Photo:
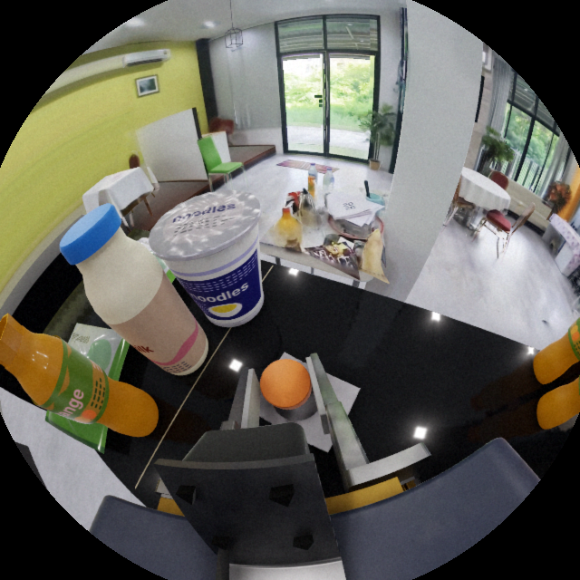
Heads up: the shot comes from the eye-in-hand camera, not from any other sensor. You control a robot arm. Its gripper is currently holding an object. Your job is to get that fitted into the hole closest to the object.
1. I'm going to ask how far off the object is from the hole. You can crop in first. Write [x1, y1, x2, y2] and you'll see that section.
[240, 350, 360, 470]
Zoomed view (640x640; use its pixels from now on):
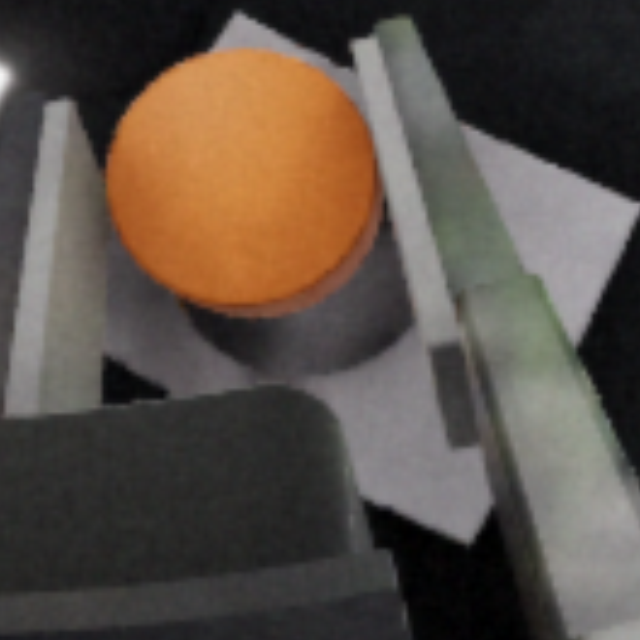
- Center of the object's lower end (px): [257, 197]
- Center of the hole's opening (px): [302, 246]
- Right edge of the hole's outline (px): [440, 241]
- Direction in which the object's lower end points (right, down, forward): [0.11, 0.57, 0.82]
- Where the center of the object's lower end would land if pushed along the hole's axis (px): [259, 207]
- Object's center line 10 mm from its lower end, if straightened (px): [252, 178]

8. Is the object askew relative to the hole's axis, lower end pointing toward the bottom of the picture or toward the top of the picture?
Up

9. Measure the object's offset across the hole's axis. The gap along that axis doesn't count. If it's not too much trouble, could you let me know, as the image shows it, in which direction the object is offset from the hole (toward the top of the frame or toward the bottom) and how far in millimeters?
Toward the top of the frame, 5.6 mm

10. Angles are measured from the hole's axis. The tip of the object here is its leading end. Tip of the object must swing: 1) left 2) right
1

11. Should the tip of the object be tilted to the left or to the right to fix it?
The tip should be tilted to the left.
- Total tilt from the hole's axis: 6°
